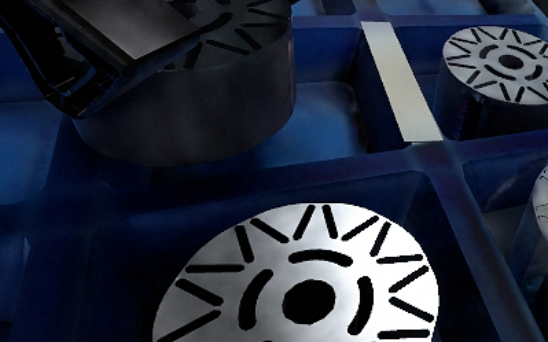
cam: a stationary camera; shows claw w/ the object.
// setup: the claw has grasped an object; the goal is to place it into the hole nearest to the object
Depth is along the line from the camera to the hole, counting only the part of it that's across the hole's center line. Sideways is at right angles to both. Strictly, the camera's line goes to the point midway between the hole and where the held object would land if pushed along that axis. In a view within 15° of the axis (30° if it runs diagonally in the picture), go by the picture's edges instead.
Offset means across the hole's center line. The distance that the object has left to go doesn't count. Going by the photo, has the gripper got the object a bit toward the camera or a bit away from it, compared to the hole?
A bit toward the camera, 10 mm.
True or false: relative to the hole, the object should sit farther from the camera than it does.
True
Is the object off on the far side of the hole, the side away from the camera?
No
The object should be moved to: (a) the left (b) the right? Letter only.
b
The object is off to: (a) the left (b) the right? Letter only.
a
